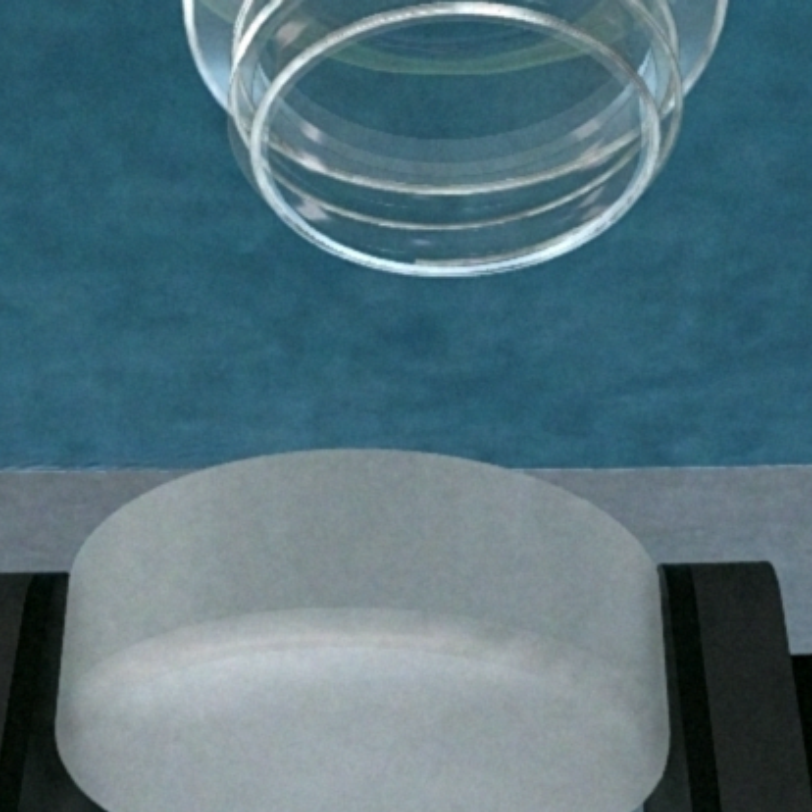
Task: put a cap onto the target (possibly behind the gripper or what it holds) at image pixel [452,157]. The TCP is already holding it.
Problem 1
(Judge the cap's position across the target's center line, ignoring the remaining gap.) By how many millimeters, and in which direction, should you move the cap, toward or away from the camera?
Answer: 3 mm away from the camera

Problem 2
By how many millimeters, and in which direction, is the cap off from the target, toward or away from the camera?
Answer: 3 mm toward the camera

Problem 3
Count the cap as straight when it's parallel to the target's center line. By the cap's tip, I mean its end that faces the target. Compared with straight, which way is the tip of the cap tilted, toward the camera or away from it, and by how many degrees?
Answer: Away from the camera, 5°

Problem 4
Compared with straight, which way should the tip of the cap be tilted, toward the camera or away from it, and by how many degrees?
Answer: Toward the camera, 5°

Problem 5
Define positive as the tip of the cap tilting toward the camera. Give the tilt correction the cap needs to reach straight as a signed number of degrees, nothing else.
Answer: 5

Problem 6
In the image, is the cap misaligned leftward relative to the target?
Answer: Yes

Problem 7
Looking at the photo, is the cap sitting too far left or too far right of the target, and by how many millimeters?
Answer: Too far left, 6 mm
